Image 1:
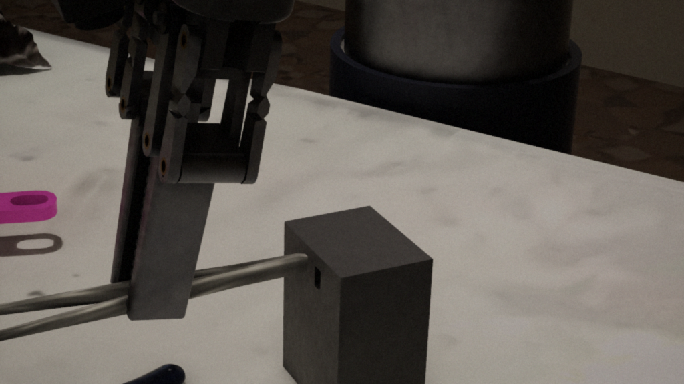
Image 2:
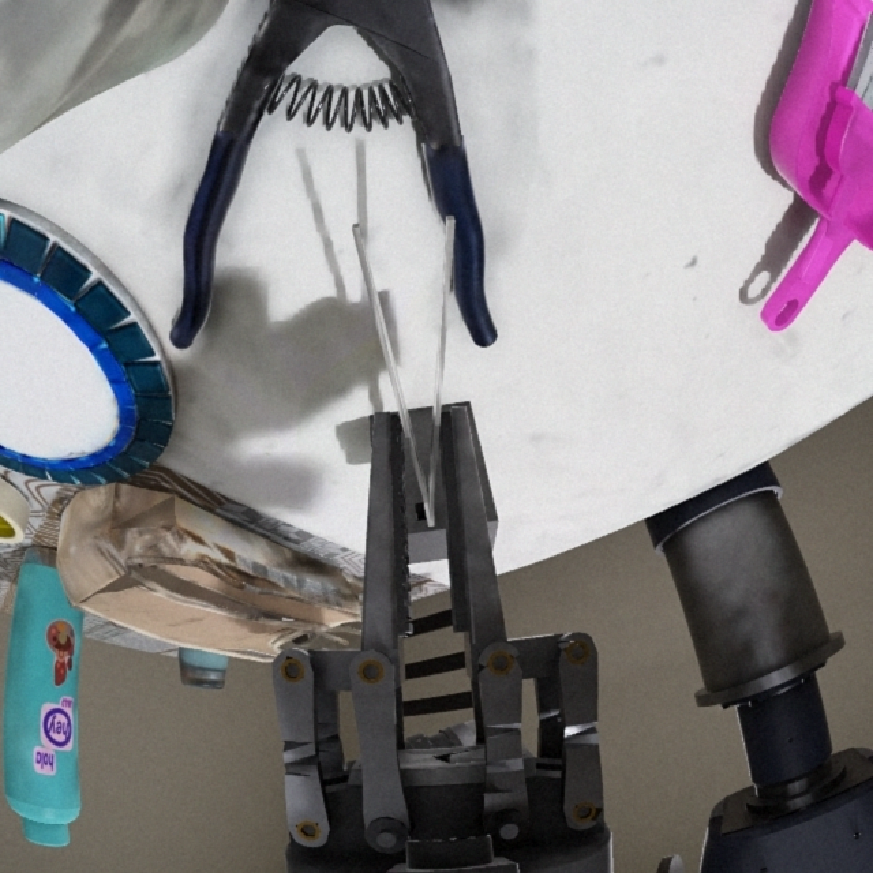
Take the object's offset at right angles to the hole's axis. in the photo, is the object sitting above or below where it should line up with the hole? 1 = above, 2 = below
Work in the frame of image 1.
1
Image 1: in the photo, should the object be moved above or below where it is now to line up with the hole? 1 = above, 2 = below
2
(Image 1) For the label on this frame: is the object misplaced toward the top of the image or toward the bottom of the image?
Top
